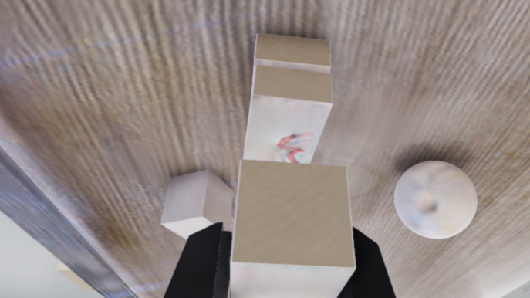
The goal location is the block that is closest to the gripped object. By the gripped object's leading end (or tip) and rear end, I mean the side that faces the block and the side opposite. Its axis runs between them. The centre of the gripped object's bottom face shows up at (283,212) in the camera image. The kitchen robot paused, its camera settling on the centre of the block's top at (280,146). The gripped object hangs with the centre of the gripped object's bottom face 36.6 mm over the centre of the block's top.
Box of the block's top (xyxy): [240, 95, 330, 183]
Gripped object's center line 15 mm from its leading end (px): (282,257)
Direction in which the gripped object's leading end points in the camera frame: [0.00, -0.79, 0.61]
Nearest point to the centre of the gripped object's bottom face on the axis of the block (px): (276,230)
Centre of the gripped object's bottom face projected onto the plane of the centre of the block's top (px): (286,124)

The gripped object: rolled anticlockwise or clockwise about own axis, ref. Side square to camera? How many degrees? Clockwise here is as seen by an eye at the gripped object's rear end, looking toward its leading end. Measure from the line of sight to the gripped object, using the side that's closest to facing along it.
Clockwise, 5°

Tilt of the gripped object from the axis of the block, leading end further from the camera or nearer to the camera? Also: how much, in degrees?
Further, 2°

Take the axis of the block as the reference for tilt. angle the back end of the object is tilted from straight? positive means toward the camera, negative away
+2°

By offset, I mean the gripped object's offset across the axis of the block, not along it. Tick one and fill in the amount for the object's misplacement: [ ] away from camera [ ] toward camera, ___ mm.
Toward camera, 15.3 mm

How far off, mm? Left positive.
-2.1 mm

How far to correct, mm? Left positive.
2.1 mm

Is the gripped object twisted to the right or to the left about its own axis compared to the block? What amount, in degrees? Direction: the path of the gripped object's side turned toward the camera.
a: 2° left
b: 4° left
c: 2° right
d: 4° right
a

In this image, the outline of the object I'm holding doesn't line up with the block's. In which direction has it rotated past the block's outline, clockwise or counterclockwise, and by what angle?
Counterclockwise, 2°.

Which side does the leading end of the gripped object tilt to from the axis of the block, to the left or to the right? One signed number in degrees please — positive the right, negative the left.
-1

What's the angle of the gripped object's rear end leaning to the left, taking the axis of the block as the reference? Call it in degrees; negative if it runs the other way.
-1
